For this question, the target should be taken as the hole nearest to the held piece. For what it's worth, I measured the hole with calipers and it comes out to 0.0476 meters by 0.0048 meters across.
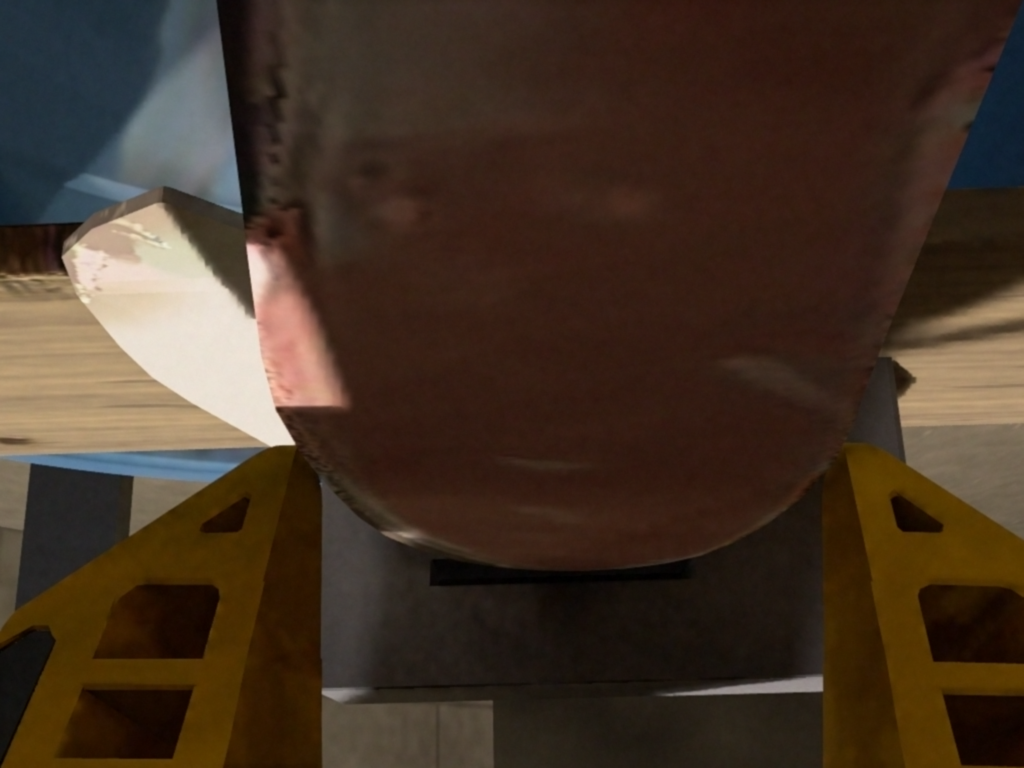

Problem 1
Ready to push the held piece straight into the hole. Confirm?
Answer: Not yet. Twist the held piece 2° counterclockwise, as seen from its rear end. Then slide it straight in.
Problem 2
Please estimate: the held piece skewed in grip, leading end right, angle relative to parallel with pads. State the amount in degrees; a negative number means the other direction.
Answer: -2
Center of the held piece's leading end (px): [560, 563]
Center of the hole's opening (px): [563, 568]
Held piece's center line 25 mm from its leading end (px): [563, 540]
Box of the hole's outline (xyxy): [429, 551, 697, 586]
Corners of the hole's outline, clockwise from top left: [429, 559], [695, 551], [697, 578], [429, 586]
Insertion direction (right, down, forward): [0.02, 0.32, 0.95]
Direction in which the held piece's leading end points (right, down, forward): [0.02, 0.29, 0.96]
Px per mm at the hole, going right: 5.6
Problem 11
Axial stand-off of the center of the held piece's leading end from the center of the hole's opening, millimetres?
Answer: Hard to tell when looking along the axis: probably 0 to 16 mm. A side view would settle it.
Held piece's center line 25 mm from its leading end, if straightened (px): [564, 534]
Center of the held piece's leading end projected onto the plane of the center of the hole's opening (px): [560, 565]
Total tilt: 2°
